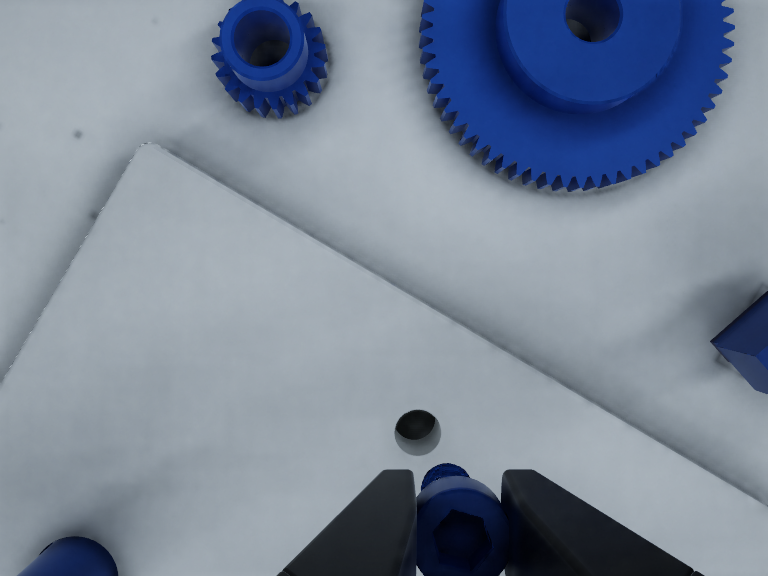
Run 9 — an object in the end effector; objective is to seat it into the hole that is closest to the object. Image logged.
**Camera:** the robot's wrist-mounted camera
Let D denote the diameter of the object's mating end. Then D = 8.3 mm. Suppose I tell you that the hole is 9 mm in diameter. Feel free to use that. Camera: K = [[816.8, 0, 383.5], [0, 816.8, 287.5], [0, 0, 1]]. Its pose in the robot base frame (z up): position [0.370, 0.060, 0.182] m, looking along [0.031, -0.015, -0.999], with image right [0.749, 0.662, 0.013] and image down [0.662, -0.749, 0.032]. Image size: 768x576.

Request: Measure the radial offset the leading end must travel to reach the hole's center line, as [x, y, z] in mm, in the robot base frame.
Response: [-3.8, -0.1, 0.0]
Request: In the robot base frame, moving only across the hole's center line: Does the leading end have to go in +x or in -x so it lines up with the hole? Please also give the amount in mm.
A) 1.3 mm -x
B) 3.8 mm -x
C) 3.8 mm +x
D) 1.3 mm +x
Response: B
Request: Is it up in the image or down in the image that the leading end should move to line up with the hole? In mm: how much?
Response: up, 2.5 mm
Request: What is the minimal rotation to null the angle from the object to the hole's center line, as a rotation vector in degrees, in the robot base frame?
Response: [1, 3, 0]
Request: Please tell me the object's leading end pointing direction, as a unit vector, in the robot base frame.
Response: [0.05, -0.02, -1.00]
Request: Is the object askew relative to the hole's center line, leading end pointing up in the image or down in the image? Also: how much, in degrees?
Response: down, 3°
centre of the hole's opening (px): x=417, y=432
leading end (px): x=446, y=488
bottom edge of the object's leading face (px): x=446, y=514
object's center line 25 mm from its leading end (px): x=459, y=531
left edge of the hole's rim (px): x=394, y=432
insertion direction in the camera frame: [-0.01, -0.03, 1.00]
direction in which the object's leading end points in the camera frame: [0.01, 0.02, 1.00]
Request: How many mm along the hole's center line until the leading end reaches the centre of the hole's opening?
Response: Unclear from nearly end-on: probably 16 to 33 mm. A look from the side would help.
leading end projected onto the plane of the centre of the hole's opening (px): x=432, y=445
